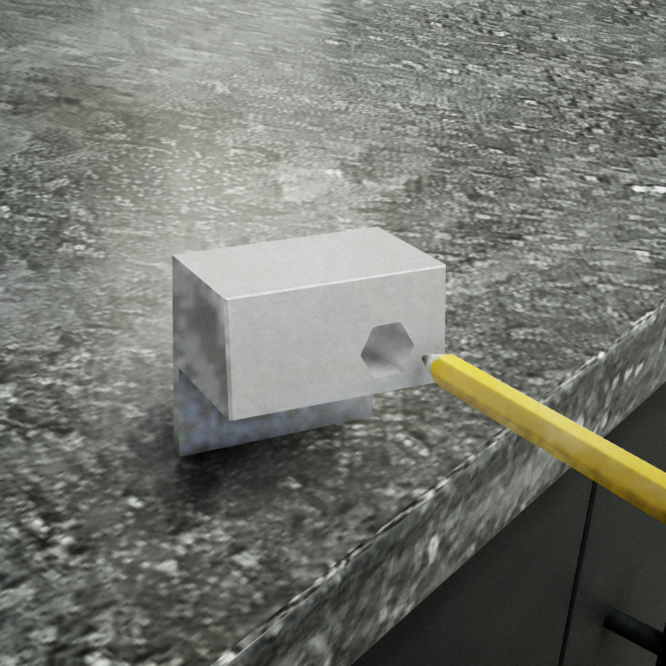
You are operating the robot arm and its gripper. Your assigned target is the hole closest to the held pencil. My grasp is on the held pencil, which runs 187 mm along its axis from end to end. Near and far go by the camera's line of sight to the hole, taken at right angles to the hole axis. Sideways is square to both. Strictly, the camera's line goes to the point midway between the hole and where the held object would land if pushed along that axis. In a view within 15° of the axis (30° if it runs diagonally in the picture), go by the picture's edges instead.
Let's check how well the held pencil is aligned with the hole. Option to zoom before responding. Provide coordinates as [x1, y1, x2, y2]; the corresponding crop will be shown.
[350, 290, 550, 490]
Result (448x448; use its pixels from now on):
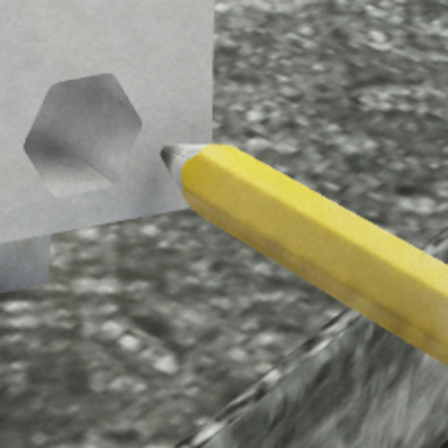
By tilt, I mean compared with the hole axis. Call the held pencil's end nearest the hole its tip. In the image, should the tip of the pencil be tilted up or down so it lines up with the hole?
up
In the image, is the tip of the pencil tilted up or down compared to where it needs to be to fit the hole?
down
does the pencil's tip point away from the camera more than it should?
yes
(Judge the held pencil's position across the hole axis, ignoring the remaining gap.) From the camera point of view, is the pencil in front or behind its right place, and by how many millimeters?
Behind, 8.1 mm
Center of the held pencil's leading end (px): (166, 152)
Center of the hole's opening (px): (83, 135)
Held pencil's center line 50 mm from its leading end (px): (413, 295)
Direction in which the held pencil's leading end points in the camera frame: [-0.38, -0.24, 0.90]
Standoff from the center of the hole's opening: 0.0021 m
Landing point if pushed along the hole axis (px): (157, 145)
